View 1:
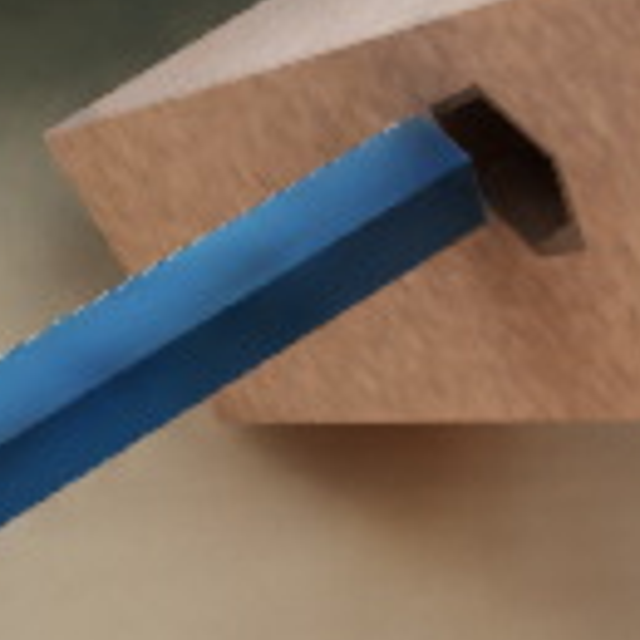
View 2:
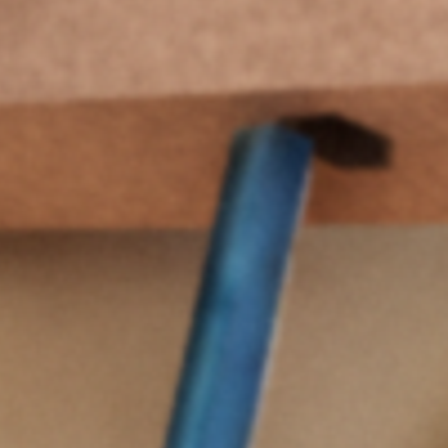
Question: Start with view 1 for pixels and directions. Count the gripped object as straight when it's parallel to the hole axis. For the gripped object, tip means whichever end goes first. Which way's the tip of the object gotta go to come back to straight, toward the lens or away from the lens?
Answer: Toward
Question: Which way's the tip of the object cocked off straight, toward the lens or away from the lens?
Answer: Away
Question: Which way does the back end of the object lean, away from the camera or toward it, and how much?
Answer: Toward the camera, 4 degrees.
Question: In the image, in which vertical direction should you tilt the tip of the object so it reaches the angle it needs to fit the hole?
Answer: Up
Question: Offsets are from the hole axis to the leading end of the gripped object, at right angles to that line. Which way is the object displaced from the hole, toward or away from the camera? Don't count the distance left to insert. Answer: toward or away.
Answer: away
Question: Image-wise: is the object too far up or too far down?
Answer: Too far up
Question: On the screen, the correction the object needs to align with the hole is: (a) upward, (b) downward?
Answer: (b) downward
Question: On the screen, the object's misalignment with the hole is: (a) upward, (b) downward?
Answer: (a) upward
